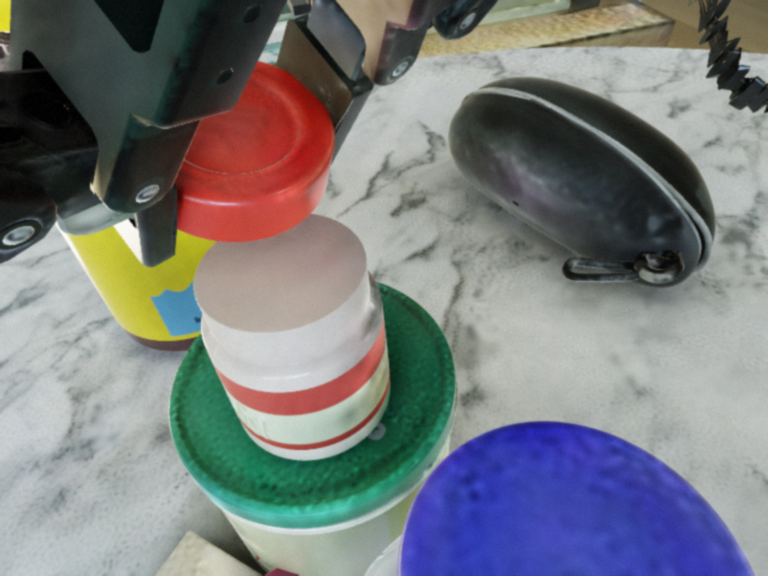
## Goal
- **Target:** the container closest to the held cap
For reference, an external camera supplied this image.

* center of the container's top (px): (280, 265)
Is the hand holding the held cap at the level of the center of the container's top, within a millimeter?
no
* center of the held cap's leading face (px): (234, 165)
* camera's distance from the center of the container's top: 12.6 cm
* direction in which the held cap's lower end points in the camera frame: [-0.20, 0.50, 0.84]
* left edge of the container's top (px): (191, 289)
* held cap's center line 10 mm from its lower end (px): (232, 133)
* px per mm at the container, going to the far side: 2.9
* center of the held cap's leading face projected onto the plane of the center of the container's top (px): (250, 218)
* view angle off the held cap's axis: 42°
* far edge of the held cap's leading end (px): (220, 99)
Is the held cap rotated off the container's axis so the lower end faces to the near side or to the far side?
far side
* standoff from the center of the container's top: 15.7 mm
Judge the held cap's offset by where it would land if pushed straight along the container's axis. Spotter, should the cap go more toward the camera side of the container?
Yes
